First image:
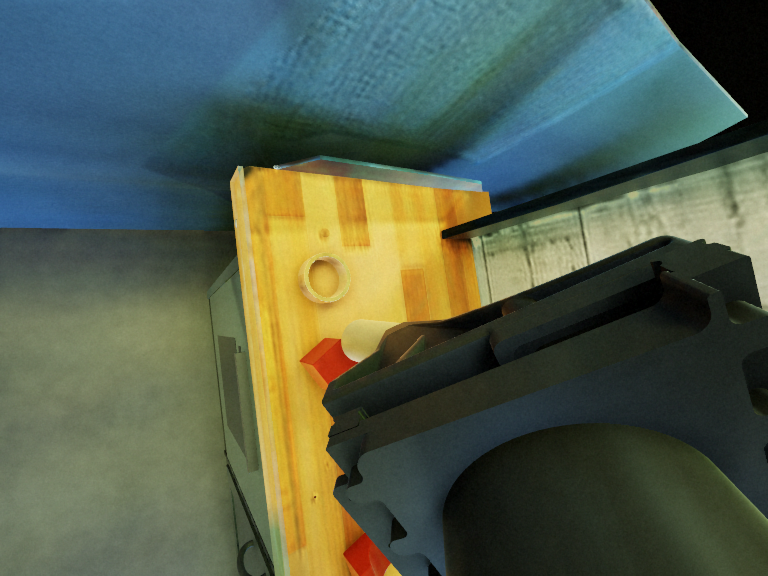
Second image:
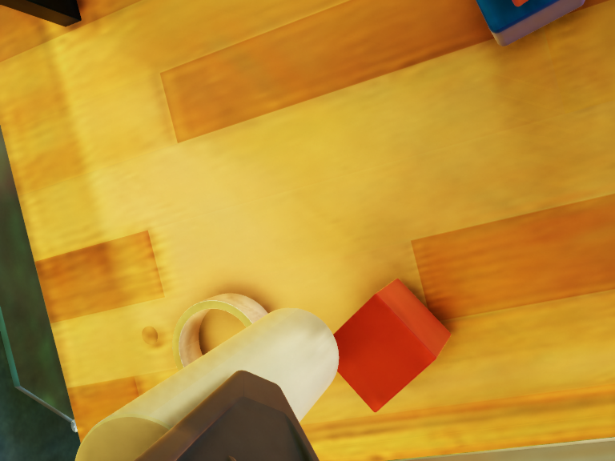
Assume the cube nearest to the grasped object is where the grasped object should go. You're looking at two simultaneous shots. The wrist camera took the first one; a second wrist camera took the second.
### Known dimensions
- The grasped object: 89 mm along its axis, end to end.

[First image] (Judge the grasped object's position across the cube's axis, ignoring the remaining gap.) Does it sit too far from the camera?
Yes.

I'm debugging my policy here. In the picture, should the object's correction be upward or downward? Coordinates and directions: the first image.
Downward

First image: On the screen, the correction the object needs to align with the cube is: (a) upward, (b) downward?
(b) downward

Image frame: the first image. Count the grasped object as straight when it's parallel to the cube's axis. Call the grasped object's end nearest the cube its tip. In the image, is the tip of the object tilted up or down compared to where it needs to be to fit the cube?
up
